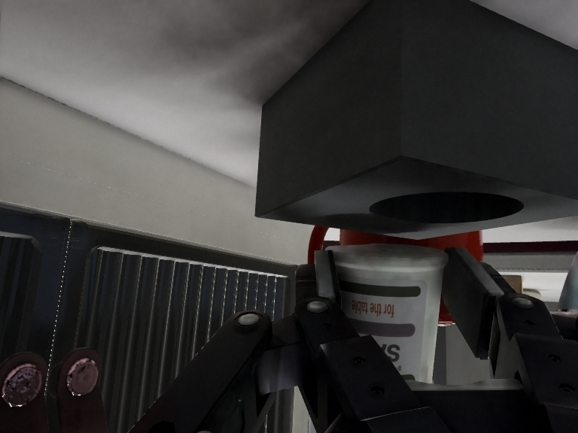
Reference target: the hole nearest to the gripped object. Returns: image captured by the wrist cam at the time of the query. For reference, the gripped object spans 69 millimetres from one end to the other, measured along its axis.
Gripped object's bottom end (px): (385, 248)
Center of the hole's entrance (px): (442, 210)
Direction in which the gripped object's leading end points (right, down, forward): [0.02, -1.00, -0.06]
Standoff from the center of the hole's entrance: 9.2 mm
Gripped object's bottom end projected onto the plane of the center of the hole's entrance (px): (385, 224)
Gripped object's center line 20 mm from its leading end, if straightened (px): (384, 302)
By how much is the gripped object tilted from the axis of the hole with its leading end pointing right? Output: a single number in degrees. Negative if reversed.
2
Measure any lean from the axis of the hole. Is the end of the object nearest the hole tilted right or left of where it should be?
right
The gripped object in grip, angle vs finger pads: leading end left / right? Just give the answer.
Right
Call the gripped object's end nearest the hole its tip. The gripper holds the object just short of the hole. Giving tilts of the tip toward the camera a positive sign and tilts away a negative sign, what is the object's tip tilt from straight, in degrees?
+15°
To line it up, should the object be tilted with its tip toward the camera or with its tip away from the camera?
Tilt it 15° with its tip away from the camera.
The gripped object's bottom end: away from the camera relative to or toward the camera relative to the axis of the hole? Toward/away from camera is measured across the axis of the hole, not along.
Away
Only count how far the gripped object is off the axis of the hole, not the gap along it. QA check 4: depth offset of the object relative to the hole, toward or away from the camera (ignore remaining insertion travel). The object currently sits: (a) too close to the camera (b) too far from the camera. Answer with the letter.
b
